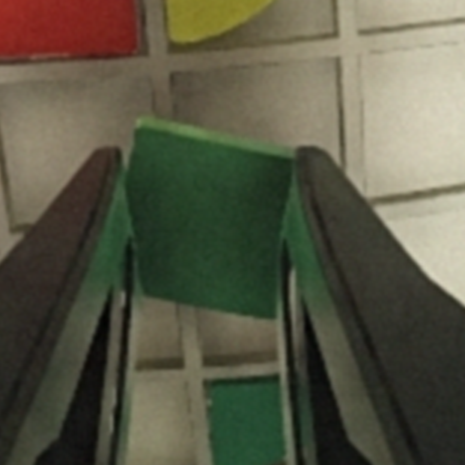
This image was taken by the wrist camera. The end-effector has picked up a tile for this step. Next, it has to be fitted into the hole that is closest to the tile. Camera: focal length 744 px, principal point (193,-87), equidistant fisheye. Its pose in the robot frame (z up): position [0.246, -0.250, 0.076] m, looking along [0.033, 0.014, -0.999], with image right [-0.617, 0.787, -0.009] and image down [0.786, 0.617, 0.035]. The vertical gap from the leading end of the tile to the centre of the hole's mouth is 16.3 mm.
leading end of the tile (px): (209,215)
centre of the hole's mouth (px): (261,145)
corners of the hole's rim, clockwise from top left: (170,73), (339,56), (346,209), (186,226)
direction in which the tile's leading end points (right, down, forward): [0.02, -0.02, 1.00]
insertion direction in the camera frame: [0.01, -0.04, 1.00]
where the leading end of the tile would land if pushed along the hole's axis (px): (208,172)
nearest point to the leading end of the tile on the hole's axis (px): (271,184)
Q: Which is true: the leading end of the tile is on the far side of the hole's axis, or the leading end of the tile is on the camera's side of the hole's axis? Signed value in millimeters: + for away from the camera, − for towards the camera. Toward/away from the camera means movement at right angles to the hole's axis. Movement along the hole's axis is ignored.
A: +3.6
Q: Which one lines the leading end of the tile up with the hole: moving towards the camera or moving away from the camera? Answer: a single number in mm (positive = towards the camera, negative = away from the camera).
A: +3.6
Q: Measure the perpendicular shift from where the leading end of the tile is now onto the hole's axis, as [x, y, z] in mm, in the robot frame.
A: [-8.9, 3.8, 0.0]
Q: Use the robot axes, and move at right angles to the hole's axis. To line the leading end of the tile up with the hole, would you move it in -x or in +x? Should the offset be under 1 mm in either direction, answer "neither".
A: -x
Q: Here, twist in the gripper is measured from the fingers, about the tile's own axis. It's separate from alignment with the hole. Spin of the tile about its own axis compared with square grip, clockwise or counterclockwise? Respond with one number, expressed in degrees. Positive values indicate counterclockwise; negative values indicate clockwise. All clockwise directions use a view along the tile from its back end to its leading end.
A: -14
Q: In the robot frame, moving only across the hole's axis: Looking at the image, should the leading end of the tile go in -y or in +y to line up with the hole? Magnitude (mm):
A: +y, 3.8 mm
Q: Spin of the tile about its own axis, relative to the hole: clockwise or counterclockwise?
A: clockwise
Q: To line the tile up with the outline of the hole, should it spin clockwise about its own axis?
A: no
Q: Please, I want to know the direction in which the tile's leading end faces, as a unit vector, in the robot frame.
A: [0.00, 0.01, -1.00]
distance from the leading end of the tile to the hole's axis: 9.7 mm
